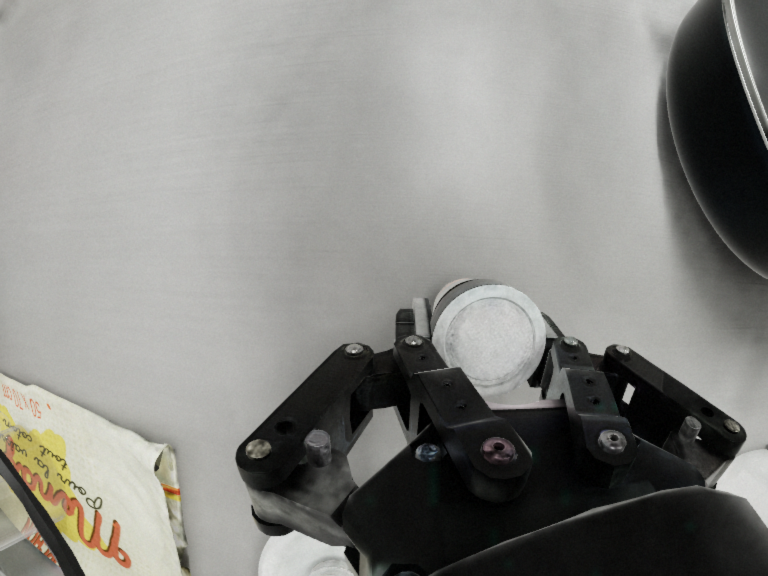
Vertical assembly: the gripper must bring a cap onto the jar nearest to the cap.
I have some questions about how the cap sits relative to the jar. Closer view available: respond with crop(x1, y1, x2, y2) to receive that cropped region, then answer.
crop(390, 250, 570, 430)
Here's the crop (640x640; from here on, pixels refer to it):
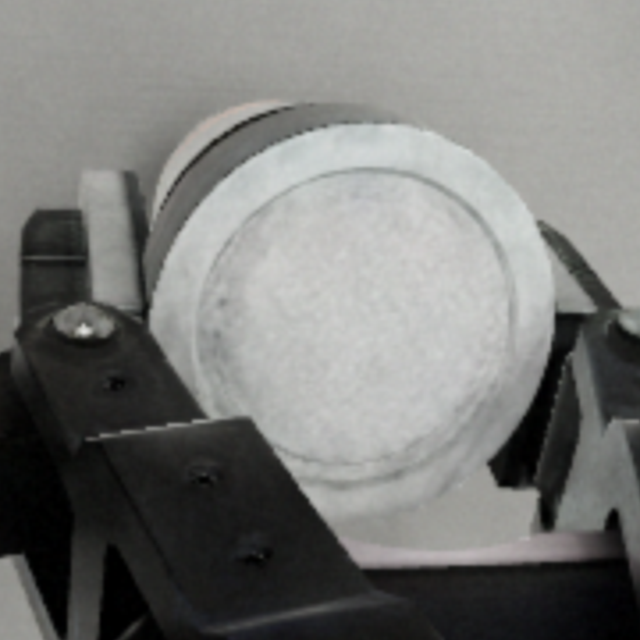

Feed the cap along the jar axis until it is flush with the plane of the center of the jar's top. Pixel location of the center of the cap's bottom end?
[313, 274]

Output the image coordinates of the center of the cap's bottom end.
[330, 296]

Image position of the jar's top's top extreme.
[319, 101]

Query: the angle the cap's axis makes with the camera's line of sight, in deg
21.2

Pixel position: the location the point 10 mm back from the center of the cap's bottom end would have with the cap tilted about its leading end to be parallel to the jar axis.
[341, 311]

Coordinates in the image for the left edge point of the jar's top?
[143, 276]

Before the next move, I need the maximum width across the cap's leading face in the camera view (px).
389

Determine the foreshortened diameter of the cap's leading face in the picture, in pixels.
358

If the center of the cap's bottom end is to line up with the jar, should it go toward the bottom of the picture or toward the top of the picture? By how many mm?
0.3 mm down

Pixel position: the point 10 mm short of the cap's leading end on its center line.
[352, 325]

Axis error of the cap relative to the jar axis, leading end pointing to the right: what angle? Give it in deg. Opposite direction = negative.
-6.7

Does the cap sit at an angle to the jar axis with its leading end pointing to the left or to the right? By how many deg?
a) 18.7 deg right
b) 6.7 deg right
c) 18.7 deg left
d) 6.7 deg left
d

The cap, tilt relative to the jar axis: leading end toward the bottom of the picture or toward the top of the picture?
up

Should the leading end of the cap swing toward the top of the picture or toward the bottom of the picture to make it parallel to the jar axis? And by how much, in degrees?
8.4 deg down

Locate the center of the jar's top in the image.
[317, 277]

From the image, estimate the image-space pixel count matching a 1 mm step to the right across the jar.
8.5
